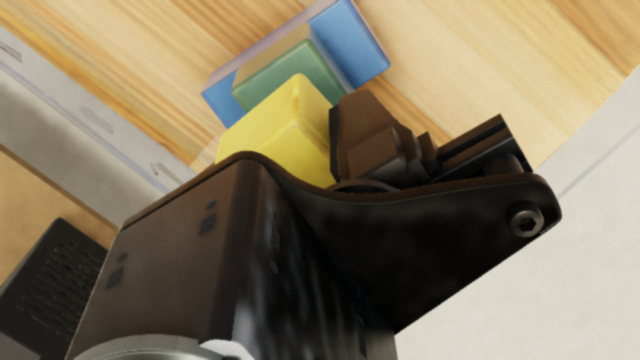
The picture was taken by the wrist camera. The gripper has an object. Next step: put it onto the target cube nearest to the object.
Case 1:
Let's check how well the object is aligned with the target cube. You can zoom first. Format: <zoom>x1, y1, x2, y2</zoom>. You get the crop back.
<zoom>150, 0, 420, 270</zoom>
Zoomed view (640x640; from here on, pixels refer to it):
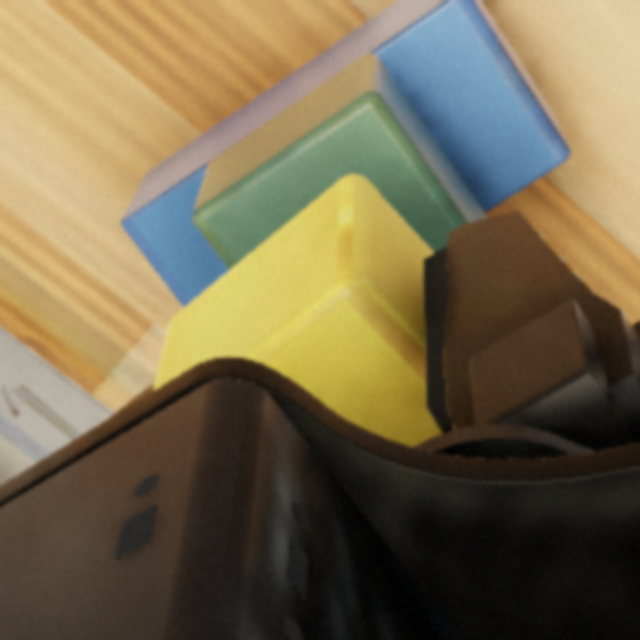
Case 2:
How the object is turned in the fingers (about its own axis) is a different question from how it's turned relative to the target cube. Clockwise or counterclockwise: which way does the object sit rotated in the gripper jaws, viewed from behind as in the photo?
Counterclockwise
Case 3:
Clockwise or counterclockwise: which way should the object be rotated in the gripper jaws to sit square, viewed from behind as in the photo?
Clockwise
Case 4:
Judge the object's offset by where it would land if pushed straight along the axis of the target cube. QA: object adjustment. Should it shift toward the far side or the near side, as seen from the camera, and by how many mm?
Near side, 2.3 mm
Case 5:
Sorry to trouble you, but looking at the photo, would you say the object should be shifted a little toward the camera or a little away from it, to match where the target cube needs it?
toward
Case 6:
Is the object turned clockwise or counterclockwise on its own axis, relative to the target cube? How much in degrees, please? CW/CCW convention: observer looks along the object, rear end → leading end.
counterclockwise, 6°
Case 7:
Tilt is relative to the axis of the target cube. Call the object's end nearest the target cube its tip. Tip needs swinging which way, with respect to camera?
Away from the camera.
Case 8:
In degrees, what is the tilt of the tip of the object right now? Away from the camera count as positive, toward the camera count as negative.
-8°
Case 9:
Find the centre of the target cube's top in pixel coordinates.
(348, 250)
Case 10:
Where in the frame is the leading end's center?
(346, 336)
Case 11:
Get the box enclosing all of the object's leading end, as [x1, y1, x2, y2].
[159, 162, 530, 493]
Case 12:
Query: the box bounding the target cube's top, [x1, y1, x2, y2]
[186, 88, 507, 401]
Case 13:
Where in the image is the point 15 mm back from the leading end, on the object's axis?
(344, 400)
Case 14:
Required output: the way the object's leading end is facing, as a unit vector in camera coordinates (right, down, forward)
[-0.02, -0.50, 0.87]
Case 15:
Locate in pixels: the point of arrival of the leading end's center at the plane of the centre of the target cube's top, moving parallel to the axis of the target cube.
(347, 267)
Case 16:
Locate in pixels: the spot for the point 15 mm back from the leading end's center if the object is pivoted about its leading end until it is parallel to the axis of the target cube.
(345, 382)
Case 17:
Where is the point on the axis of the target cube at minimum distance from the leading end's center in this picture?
(347, 317)
